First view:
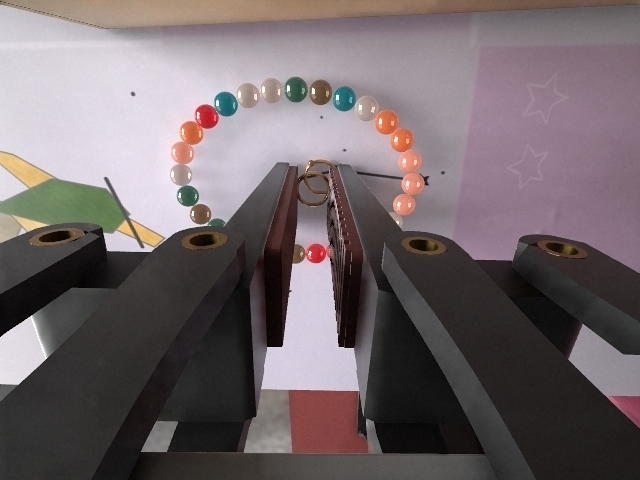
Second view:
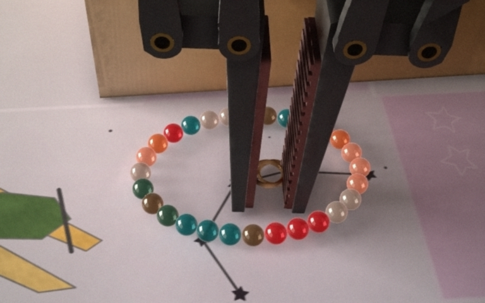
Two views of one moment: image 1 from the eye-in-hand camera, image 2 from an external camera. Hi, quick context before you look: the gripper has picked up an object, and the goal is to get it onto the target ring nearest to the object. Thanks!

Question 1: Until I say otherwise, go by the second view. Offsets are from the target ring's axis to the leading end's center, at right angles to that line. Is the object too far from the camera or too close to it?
Too close to the camera, by 4 mm.
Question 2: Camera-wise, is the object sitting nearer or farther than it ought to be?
nearer
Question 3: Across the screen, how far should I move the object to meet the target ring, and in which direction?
2 mm to the right
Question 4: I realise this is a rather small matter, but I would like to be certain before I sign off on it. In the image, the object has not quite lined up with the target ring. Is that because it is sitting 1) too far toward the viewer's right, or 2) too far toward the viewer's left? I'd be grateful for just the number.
2
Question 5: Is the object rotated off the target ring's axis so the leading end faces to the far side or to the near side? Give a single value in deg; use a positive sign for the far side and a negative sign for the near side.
0
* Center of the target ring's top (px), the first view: (320, 177)
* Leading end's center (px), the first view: (313, 187)
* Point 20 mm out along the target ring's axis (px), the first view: (317, 191)
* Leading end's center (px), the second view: (268, 175)
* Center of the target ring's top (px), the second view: (273, 170)
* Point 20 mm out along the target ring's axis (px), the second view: (274, 134)
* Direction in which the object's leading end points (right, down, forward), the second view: [-0.06, 0.66, 0.75]
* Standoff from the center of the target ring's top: 2 mm
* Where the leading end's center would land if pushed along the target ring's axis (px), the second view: (268, 177)
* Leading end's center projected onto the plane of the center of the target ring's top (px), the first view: (314, 186)
